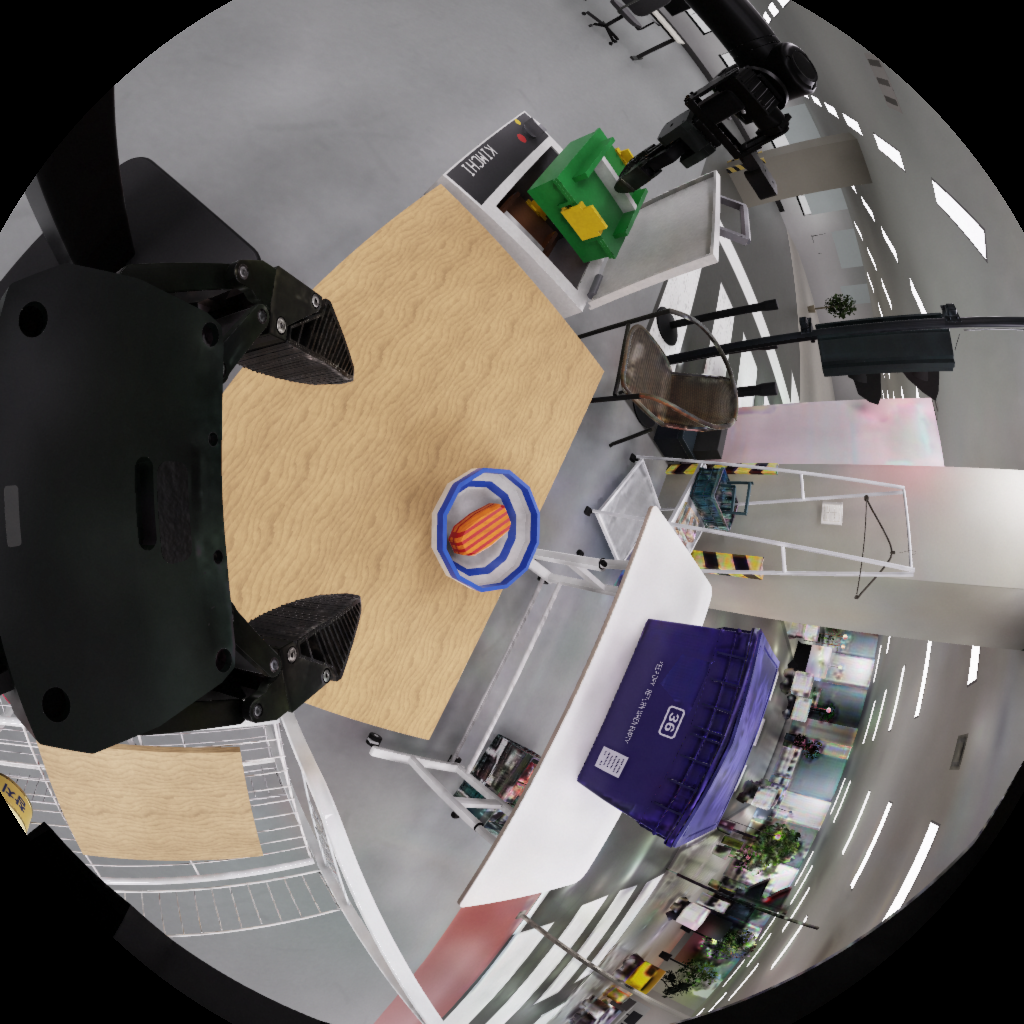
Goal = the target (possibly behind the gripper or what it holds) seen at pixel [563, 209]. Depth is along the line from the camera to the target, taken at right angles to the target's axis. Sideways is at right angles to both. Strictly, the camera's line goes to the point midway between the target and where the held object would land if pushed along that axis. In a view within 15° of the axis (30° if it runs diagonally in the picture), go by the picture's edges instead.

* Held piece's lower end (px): [577, 197]
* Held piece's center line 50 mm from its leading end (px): [602, 188]
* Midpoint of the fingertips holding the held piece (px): [614, 188]
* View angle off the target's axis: 60°
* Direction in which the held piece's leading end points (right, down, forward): [-0.68, -0.17, 0.71]
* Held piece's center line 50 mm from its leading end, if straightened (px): [601, 185]
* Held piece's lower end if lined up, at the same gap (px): [573, 203]
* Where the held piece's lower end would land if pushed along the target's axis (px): [567, 203]
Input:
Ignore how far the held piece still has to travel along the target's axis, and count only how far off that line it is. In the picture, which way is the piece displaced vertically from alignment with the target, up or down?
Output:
Up
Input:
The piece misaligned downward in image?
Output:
No
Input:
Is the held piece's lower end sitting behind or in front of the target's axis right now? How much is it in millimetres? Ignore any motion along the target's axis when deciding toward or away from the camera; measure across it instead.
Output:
Hard to tell from this view: somewhere between 12.0 mm behind and 26.0 mm behind. I'd look again from closer, or from another side.
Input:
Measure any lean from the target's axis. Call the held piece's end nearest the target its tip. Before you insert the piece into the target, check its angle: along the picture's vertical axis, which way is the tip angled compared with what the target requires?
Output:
Up
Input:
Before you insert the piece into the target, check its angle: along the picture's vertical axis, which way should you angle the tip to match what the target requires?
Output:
Down
